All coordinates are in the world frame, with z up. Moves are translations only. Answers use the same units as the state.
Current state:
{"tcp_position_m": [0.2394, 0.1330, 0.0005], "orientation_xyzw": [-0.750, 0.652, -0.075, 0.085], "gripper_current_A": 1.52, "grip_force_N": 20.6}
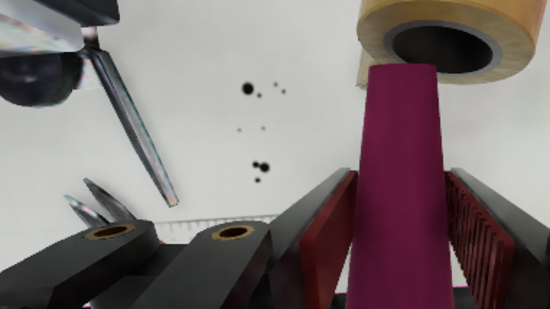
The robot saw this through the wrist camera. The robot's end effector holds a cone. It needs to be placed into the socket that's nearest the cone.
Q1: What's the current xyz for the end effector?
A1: [0.2394, 0.1330, 0.0005]

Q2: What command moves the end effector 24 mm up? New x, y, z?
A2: [0.2394, 0.1330, 0.0245]
